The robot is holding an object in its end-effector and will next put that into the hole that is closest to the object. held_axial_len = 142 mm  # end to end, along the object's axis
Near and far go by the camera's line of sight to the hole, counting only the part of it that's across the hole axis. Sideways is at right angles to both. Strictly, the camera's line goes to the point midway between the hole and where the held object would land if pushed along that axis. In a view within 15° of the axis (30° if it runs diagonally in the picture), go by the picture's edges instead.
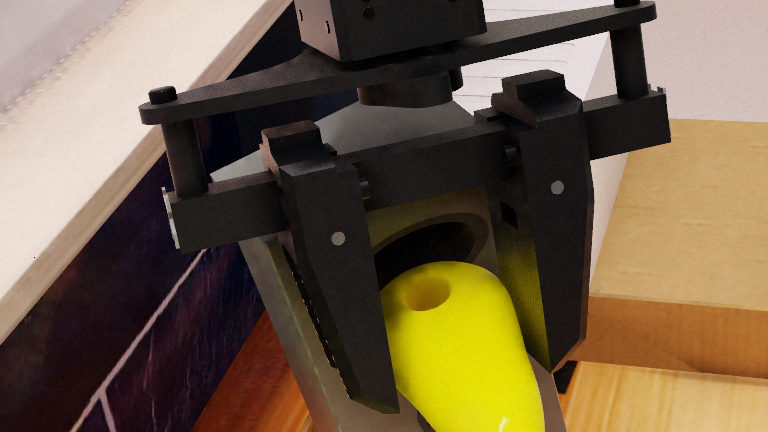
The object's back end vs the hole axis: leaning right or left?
left

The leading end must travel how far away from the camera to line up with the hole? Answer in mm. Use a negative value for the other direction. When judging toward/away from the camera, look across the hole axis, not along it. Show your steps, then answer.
Leading end at (413, 276), hole at (410, 266)
Gap along the axis ≈ 1.6 mm
Pushed straight in, it lands at (410, 273)
Its miss has a component of 4.6 px away from the camera
Scale that way ≈ 3.47 px/mm
Offset = 4.6 / 3.47 = 1.3 mm
Final answer: -1.3

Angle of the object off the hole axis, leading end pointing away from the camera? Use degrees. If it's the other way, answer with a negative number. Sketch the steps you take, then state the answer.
Leading end at (413, 276)
30 mm back along its center line: (466, 373)
If it were straight, that would be at (479, 347)
The difference has a component of 13.0 px away from the camera
At about 3.53 px/mm, that's 13.0 / 3.53 = 3.7 mm
Its back end leans asin(3.7 / 30) = 7° that way, so its leading end points towards the camera
Final answer: -7
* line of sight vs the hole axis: 40°
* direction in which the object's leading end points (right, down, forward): [-0.35, -0.63, 0.70]
